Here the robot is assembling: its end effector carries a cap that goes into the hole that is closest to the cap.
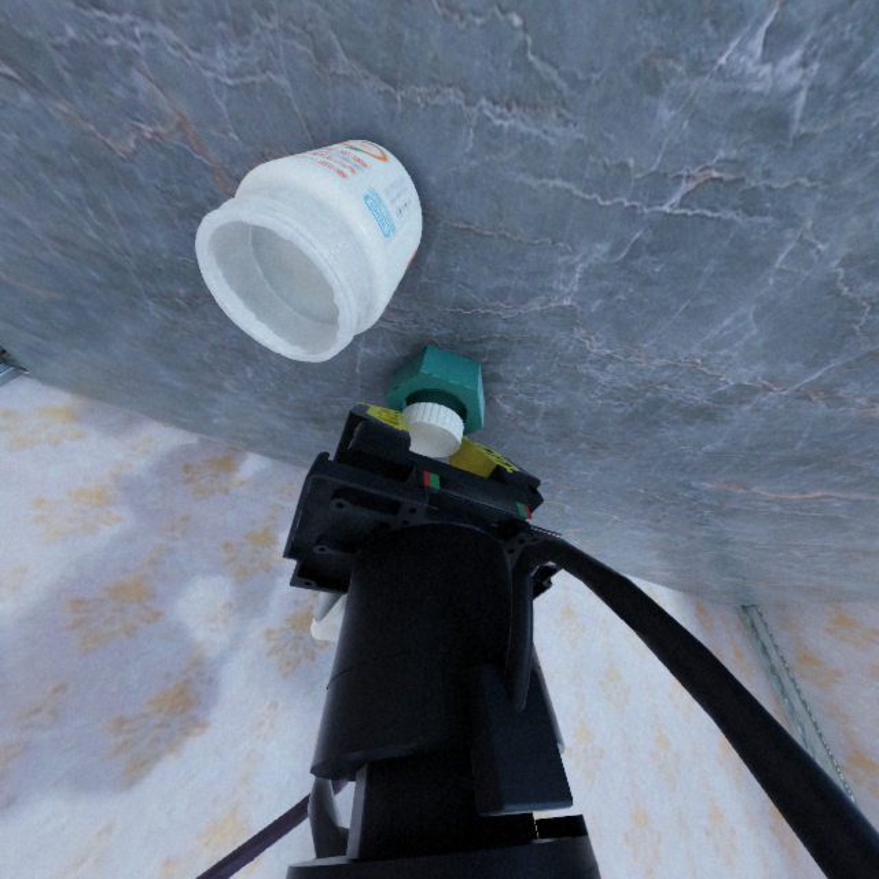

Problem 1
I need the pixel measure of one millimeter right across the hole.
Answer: 1.5
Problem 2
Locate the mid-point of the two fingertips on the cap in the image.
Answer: (427, 431)
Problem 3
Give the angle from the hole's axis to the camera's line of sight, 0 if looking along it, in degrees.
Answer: 48°
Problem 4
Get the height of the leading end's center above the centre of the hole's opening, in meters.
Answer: 0.0026 m
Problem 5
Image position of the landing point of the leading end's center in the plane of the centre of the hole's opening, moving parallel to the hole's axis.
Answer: (433, 420)
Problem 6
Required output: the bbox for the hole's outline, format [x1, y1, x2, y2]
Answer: [402, 388, 467, 434]
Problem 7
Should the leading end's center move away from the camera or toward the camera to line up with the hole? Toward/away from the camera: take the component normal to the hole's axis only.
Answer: toward
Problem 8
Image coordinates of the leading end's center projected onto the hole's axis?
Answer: (434, 416)
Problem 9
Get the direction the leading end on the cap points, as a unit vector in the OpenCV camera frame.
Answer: [0.18, -0.83, 0.53]
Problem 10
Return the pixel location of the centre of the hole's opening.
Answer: (434, 413)
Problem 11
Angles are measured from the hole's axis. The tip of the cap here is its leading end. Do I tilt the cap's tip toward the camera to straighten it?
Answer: No.
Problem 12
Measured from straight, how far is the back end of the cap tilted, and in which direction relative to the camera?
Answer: 5°, away from the camera
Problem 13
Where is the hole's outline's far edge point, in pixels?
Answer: (430, 433)
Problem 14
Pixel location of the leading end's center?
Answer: (432, 423)
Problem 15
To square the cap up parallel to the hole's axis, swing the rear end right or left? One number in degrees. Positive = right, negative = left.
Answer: 2
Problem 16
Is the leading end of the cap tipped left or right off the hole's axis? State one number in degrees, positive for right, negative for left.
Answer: 2
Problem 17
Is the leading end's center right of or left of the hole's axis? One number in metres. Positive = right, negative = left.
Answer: -0.0002
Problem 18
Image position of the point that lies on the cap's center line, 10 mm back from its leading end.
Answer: (429, 435)
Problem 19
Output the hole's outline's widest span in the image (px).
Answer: 66 px
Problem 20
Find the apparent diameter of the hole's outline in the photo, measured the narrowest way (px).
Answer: 44 px
